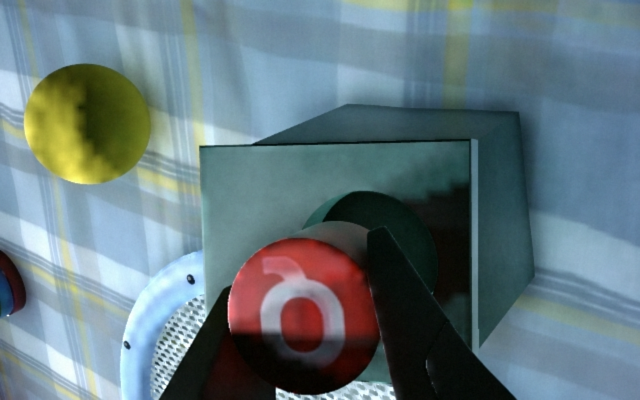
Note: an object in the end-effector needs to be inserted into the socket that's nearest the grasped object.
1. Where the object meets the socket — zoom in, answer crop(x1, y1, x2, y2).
crop(200, 80, 520, 400)
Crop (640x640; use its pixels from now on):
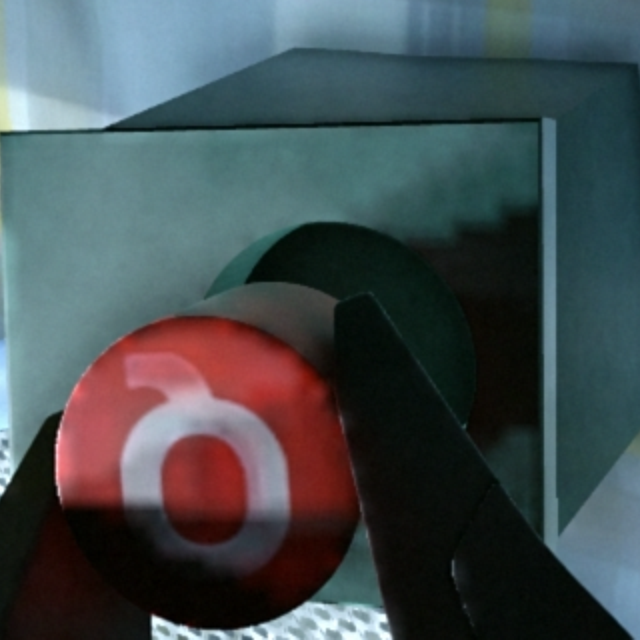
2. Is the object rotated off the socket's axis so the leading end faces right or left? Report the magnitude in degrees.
0°
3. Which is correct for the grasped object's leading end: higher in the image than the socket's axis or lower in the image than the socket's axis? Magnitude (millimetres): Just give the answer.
5.2 mm lower
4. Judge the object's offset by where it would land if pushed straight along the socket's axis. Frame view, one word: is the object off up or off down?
down
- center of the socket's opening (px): (328, 367)
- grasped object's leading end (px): (277, 411)
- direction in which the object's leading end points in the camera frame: [0.27, -0.08, 0.96]
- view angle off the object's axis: 18°
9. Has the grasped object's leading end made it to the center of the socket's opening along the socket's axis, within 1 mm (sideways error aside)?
yes
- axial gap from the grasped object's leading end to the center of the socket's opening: 0.7 mm
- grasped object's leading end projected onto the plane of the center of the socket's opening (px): (279, 410)
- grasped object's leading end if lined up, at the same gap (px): (327, 368)
